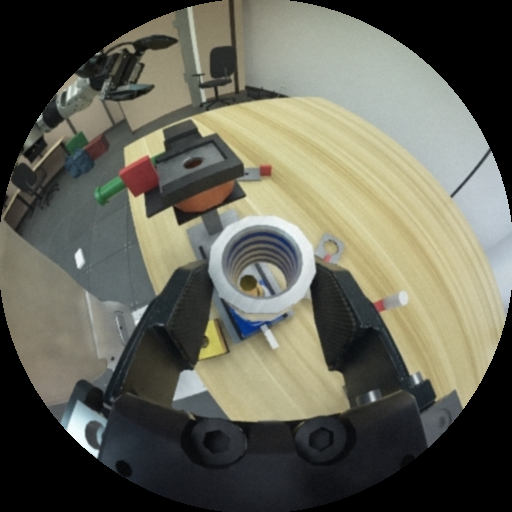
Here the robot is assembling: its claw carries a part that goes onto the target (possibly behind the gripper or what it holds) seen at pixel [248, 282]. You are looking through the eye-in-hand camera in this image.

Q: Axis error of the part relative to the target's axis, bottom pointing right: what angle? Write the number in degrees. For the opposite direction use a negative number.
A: 1
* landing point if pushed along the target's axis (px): (261, 286)
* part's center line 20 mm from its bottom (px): (262, 276)
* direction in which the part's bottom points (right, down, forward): [0.03, 0.41, 0.91]
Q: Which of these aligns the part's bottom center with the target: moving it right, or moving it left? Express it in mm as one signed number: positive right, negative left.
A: -9.1
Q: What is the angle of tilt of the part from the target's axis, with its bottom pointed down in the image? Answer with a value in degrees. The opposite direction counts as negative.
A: 1
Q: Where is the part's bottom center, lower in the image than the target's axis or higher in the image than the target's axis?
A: lower
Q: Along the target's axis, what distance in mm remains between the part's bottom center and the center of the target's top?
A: Hard to tell at this size: about 0 to 5 mm. A closer look would settle it.
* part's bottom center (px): (261, 285)
